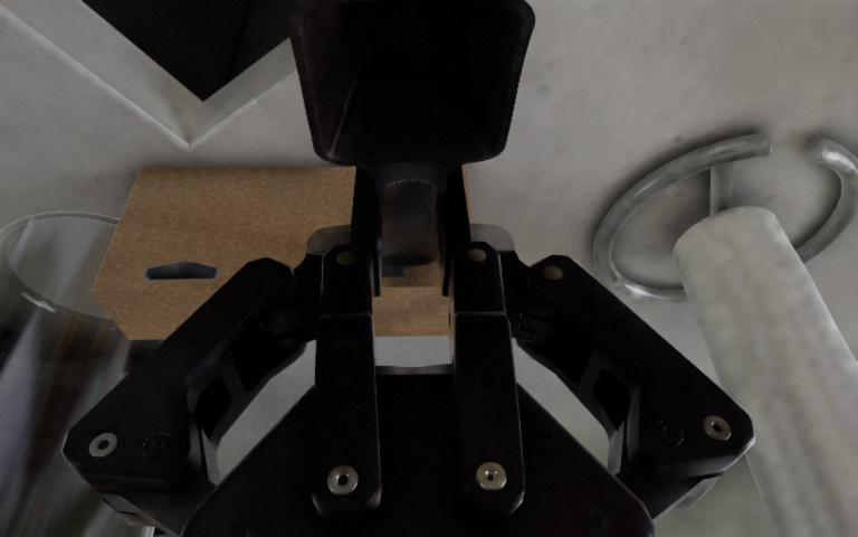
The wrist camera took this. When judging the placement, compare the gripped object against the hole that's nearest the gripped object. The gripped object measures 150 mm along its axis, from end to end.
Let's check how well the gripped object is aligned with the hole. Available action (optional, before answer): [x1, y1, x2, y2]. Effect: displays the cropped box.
[200, 20, 510, 330]
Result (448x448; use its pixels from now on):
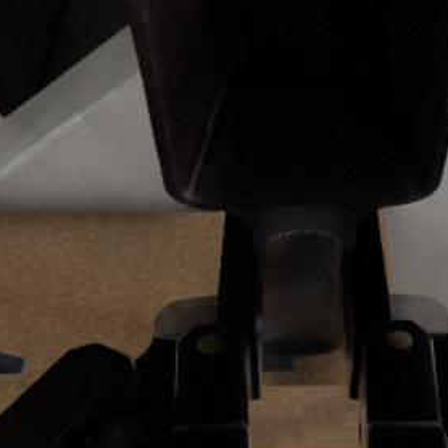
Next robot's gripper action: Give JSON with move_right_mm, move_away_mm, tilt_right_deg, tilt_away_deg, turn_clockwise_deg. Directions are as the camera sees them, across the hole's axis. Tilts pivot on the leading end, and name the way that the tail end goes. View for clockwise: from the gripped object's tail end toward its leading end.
{"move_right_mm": -15.1, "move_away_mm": 0.4, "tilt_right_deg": 1, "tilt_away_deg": 19, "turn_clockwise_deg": 0}
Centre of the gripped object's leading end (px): (297, 353)
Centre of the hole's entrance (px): (244, 359)
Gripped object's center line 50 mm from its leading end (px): (295, 283)
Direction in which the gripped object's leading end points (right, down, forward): [-0.03, 0.31, 0.95]
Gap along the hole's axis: 2.2 mm
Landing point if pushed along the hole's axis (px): (297, 357)
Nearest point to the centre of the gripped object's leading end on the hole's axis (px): (244, 354)
